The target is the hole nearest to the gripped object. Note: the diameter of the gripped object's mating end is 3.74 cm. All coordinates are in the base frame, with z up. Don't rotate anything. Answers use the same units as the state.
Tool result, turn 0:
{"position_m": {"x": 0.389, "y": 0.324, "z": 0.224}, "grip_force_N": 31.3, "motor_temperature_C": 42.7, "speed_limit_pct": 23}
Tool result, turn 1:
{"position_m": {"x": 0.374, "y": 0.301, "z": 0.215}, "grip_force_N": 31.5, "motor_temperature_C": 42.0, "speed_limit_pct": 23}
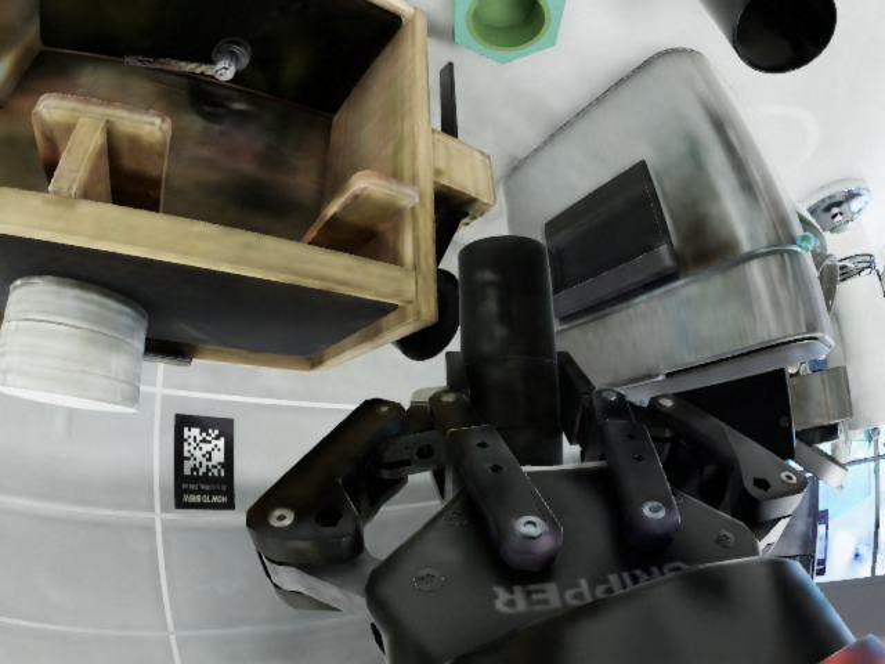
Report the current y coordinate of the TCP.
0.301 m
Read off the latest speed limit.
23%
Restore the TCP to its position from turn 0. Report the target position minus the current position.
{"x": 0.015, "y": 0.023, "z": 0.009}
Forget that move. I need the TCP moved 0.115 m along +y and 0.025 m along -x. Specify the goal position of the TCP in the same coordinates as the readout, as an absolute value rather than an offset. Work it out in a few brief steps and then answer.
Now at {"x": 0.374, "y": 0.301, "z": 0.215}
Move by {"x": -0.025, "y": 0.115, "z": 0.000}
x: 0.374 - 0.025 = 0.349
y: 0.301 + 0.115 = 0.416
z: 0.215 + 0.000 = 0.215
So: {"x": 0.349, "y": 0.416, "z": 0.215}
